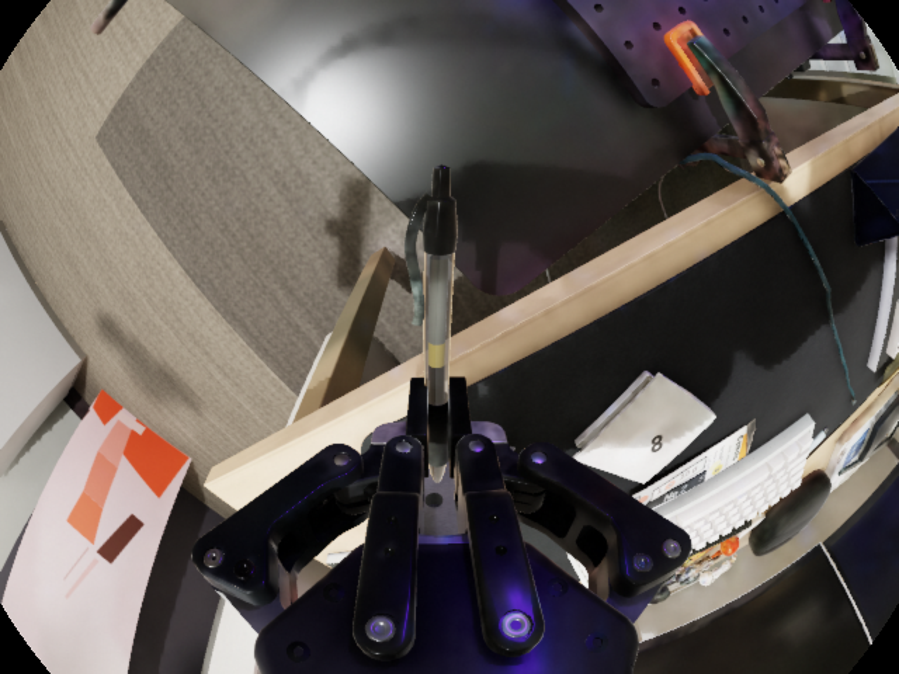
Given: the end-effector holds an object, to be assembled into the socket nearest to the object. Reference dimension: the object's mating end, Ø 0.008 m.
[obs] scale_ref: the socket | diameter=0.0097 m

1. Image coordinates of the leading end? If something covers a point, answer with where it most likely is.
(437, 479)
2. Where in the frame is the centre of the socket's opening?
(433, 500)
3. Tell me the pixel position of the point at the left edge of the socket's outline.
(424, 500)
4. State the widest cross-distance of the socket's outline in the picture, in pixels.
18
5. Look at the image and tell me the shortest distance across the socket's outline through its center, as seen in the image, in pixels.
15
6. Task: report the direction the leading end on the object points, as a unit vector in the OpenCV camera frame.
[-0.03, 0.86, 0.51]
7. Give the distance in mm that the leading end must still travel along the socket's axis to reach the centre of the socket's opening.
16 mm
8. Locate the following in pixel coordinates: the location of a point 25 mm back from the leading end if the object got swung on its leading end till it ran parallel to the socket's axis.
(436, 447)
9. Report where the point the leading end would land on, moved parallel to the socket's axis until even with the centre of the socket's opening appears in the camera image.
(437, 497)
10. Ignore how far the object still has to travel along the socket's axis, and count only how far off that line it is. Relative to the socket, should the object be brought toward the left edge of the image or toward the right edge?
It should be brought toward the left edge.
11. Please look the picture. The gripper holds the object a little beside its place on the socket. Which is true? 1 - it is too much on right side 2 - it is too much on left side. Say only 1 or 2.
1
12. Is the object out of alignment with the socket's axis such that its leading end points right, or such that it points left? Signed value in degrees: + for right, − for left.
-1
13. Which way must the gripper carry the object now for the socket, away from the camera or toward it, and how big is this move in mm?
Toward the camera, 2 mm.
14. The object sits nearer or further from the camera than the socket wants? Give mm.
Further, 2 mm.
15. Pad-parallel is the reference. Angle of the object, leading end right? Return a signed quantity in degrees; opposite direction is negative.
0
